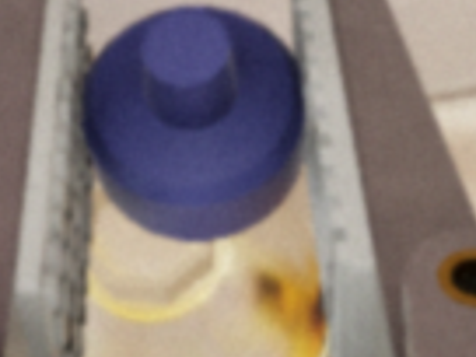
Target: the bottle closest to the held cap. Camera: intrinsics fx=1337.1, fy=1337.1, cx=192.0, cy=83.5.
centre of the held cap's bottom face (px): (198, 141)
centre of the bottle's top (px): (145, 221)
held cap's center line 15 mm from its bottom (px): (189, 80)
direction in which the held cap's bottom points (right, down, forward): [0.06, 0.47, 0.88]
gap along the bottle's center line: 29 mm
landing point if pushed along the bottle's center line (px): (212, 227)
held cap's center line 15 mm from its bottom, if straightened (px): (189, 83)
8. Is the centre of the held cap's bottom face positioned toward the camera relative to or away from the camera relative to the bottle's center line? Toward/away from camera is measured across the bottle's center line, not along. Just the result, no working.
toward
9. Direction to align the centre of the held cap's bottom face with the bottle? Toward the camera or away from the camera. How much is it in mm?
away, 3 mm
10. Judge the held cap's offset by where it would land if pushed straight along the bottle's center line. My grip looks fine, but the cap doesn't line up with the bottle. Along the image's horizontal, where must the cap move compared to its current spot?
To the left of it.
